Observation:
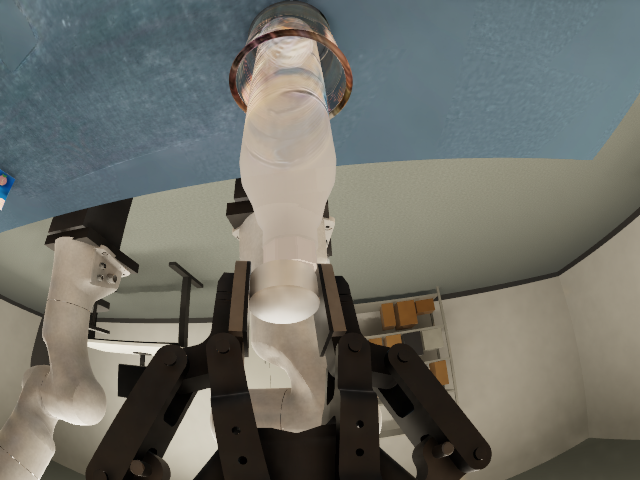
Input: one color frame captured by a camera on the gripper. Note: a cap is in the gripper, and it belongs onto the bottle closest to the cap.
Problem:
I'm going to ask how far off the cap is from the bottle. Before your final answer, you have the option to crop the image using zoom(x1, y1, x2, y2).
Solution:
zoom(210, 230, 340, 360)
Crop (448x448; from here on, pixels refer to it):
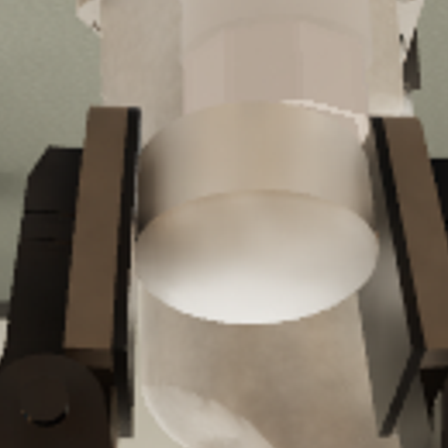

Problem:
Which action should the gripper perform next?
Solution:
Tilt the cap's back end 17° away from the viewer, pivoting on its leading end. Move the cap 3.9 mm to the right and 2.2 mm toward the viewer. Then push it straight on.
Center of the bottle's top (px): [280, 139]
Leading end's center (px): [252, 177]
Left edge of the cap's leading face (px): [136, 182]
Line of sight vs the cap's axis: 53°
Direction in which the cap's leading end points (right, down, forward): [-0.11, -0.71, 0.70]
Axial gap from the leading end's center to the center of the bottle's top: 4.4 mm
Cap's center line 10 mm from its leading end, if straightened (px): [254, 251]
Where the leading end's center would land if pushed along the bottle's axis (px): [250, 146]
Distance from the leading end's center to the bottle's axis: 4.4 mm
